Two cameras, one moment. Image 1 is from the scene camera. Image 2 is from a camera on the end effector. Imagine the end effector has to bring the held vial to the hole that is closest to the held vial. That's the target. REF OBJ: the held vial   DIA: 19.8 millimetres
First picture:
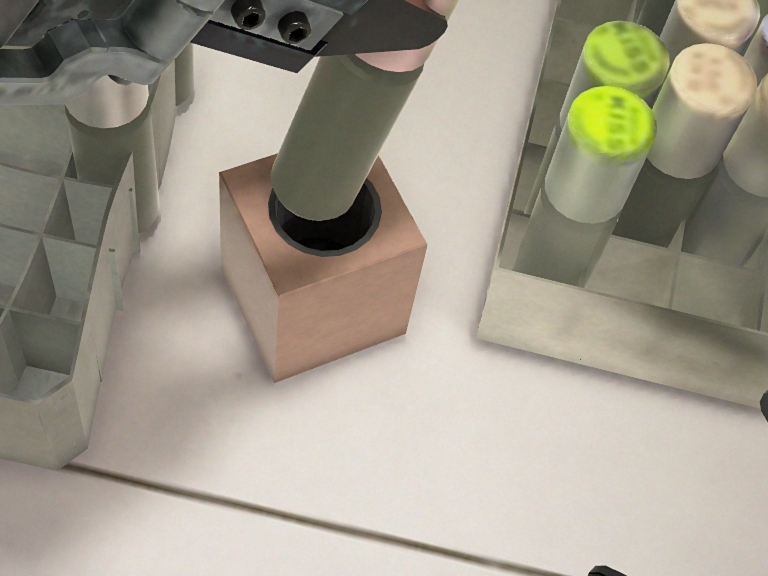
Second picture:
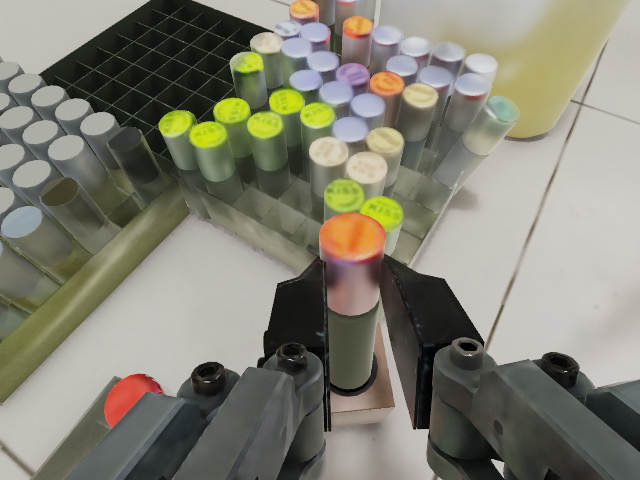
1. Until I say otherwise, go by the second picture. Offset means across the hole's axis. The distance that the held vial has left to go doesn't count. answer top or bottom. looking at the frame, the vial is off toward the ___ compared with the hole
bottom

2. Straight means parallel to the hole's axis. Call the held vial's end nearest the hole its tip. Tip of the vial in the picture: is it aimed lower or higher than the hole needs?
lower

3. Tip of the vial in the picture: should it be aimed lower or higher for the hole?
higher

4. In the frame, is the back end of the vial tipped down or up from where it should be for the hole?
up

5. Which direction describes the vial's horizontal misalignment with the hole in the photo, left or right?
Left

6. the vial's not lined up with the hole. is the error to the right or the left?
to the left

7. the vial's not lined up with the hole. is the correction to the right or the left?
to the right
